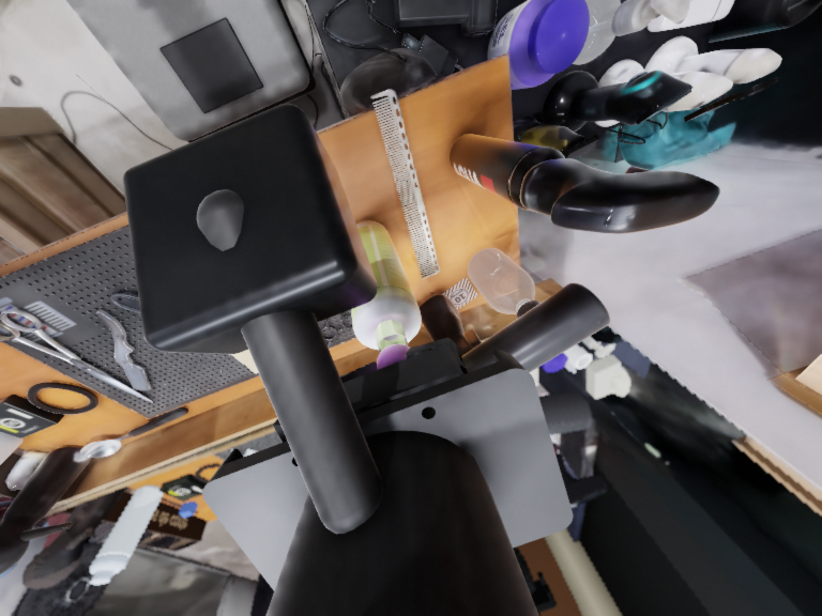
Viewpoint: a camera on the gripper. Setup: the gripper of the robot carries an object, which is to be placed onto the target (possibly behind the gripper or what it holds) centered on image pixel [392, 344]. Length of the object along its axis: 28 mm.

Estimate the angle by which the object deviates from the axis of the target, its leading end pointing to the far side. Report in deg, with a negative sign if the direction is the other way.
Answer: 7
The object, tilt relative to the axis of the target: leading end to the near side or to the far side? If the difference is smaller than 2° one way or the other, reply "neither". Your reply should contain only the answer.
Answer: Far side
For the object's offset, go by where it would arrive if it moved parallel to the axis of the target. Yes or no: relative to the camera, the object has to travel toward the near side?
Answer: Yes
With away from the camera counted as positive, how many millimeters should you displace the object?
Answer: -8.8 mm
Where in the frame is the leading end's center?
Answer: (396, 359)
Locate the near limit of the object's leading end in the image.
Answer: (392, 343)
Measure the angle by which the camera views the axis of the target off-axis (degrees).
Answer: 45°
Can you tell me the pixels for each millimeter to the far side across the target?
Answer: 1.0
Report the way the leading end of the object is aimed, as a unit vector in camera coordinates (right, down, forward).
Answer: [-0.17, -0.48, 0.86]
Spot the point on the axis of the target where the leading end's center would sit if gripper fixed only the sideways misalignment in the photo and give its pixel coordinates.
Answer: (394, 350)
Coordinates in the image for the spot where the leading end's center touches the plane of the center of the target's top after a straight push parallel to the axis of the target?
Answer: (395, 353)
